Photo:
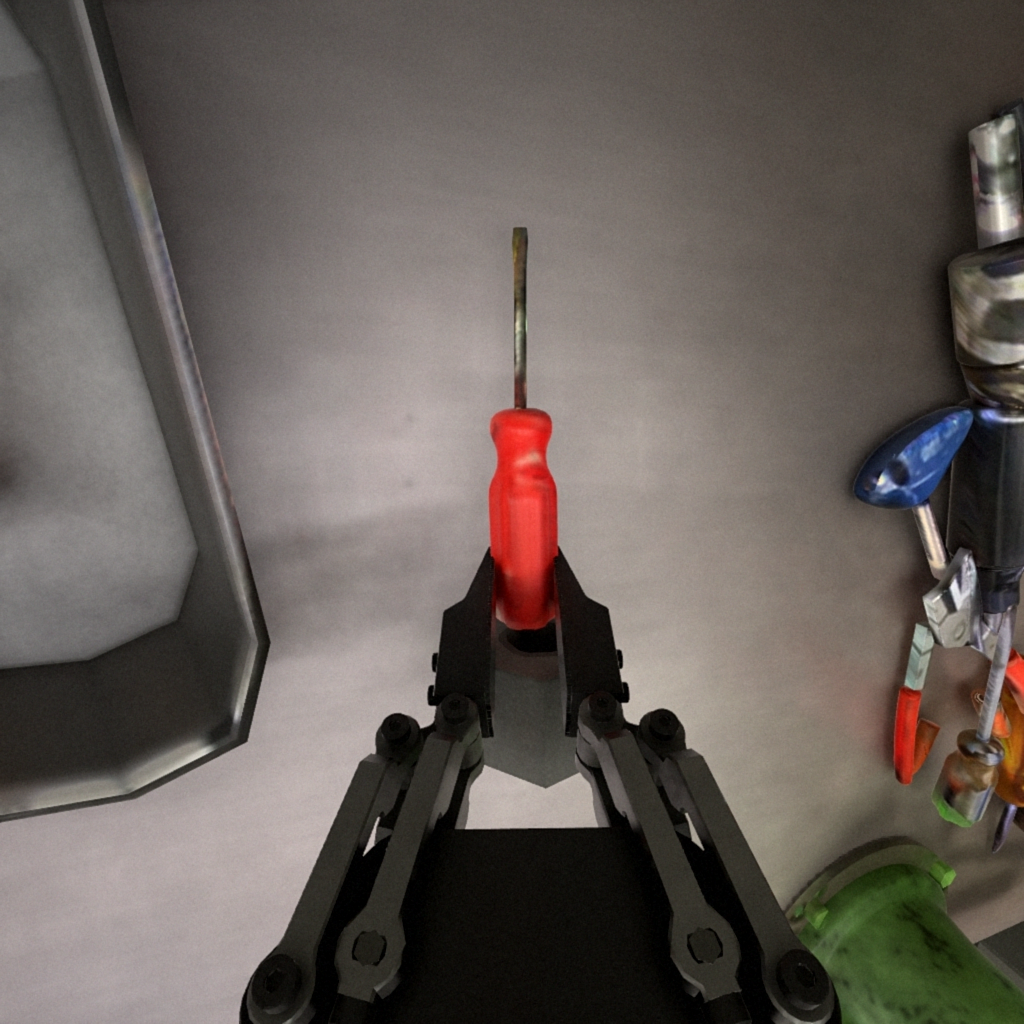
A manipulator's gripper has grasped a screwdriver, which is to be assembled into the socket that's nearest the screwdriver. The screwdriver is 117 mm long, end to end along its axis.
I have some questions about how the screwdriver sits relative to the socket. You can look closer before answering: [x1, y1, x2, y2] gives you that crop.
[390, 340, 780, 730]
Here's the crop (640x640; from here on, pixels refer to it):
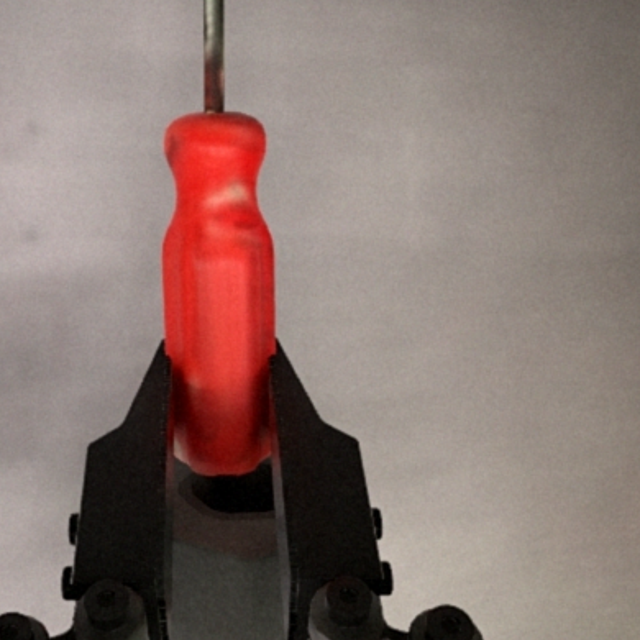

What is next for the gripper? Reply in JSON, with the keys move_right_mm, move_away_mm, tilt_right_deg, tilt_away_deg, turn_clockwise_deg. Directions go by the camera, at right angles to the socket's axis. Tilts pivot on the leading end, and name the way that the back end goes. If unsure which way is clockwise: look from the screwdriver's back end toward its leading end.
{"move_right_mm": 4.1, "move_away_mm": 5.7, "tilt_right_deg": 0, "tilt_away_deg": 0, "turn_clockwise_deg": 0}
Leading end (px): [223, 462]
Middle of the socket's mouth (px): [244, 486]
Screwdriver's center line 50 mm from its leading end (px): [217, 214]
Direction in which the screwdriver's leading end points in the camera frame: [0.03, 0.96, 0.27]
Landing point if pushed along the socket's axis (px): [224, 500]
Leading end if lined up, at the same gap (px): [243, 449]
